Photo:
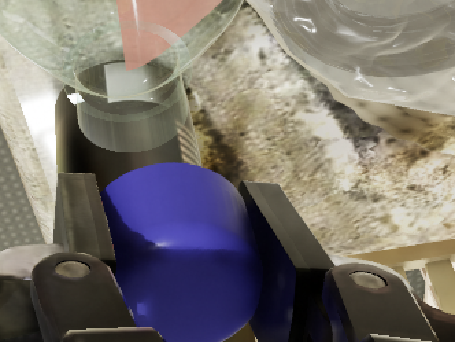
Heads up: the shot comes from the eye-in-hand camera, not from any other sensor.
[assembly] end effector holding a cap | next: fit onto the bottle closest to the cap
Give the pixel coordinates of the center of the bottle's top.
[132, 114]
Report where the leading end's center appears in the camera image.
[165, 225]
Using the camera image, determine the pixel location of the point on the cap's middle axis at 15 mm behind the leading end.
[176, 283]
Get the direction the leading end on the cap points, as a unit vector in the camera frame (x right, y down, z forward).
[-0.01, -0.53, 0.85]
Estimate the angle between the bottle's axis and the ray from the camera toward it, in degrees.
45°
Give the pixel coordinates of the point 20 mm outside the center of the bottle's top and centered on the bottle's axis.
[142, 180]
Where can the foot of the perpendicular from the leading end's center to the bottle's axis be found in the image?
[151, 246]
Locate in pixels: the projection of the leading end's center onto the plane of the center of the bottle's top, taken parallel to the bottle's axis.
[144, 94]
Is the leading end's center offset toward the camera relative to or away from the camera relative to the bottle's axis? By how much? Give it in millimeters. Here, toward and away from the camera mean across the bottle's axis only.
toward, 6 mm
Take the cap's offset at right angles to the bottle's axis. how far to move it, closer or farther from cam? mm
farther, 6 mm
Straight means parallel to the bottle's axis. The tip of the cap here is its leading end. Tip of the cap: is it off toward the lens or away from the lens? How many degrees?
Away from the lens, 9°
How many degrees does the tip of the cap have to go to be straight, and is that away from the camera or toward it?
9°, toward the camera
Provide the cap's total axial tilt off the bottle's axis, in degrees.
9°
